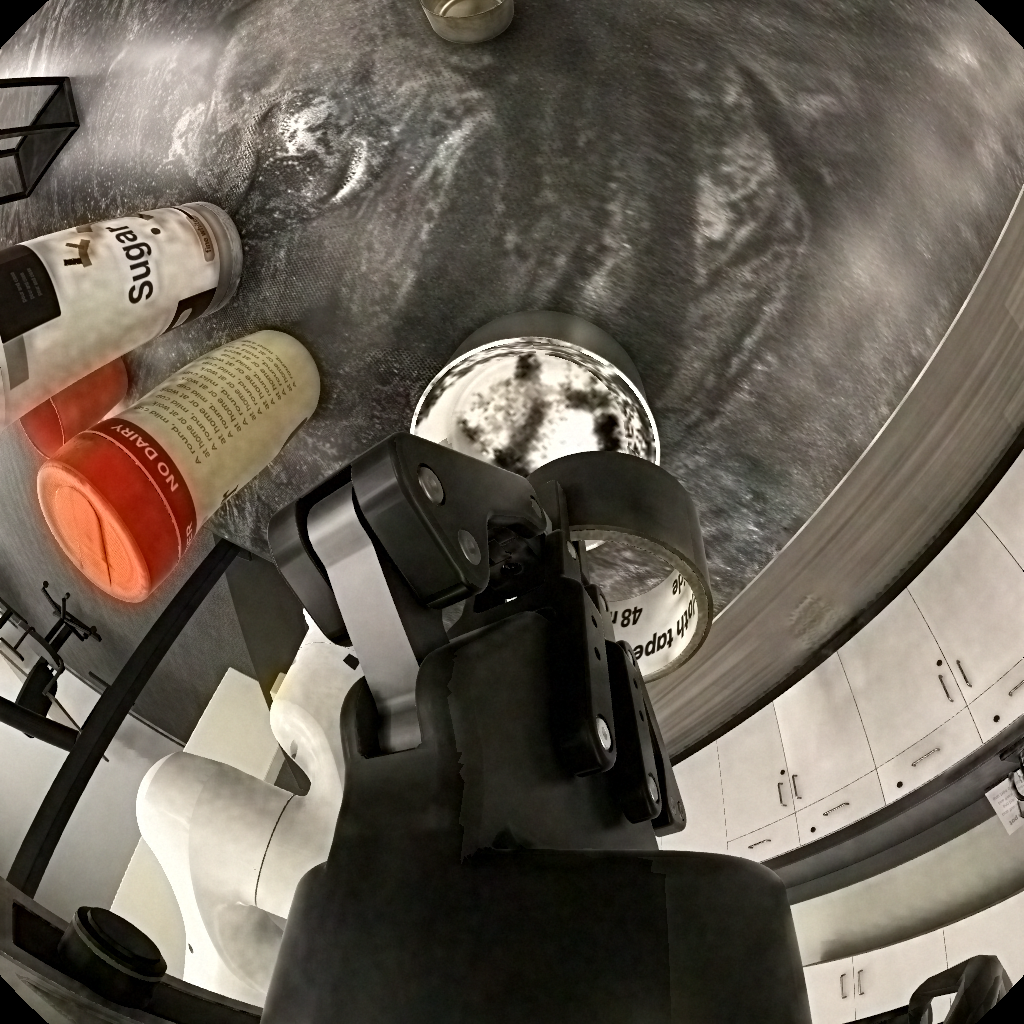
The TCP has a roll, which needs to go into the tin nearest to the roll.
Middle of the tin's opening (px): [532, 462]
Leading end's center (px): [601, 539]
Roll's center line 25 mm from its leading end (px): [598, 577]
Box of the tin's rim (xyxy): [414, 342, 655, 555]
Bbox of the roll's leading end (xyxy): [503, 450, 699, 608]
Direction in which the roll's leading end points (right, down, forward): [0.19, -0.57, 0.80]
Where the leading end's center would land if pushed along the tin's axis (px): [600, 504]
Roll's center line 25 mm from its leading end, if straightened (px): [602, 578]

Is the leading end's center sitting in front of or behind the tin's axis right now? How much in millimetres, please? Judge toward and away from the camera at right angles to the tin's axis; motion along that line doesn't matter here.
Behind, 21.3 mm

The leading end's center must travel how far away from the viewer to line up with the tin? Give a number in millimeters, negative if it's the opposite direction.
-21.3

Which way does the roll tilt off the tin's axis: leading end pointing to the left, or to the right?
Right

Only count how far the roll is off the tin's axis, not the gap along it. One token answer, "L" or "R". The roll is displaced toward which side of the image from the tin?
R

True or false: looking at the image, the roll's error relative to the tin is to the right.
True
